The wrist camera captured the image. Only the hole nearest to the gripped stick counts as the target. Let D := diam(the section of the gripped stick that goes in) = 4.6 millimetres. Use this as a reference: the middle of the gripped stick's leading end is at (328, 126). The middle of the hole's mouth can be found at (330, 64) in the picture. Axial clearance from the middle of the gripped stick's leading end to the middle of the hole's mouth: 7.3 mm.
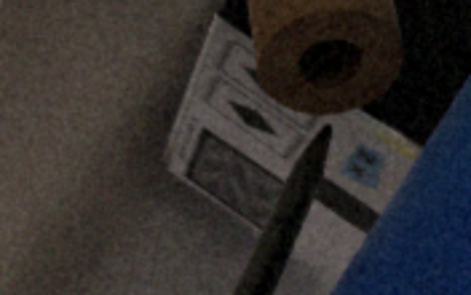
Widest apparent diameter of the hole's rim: 67 px
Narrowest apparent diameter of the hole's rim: 47 px
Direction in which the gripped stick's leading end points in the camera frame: [0.32, -0.45, 0.84]
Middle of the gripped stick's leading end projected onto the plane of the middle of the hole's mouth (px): (322, 91)
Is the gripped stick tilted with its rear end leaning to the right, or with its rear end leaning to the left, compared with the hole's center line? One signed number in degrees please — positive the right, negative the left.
-14
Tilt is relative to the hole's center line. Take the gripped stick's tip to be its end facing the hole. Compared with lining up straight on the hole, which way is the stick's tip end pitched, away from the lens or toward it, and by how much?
Away from the lens, 24°
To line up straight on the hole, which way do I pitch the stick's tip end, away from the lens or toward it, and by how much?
Toward the lens, 24°
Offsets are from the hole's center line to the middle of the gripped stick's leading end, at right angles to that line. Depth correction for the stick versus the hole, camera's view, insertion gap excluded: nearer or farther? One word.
nearer
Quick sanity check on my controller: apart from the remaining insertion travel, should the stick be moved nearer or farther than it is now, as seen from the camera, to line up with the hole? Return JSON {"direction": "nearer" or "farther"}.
{"direction": "nearer"}
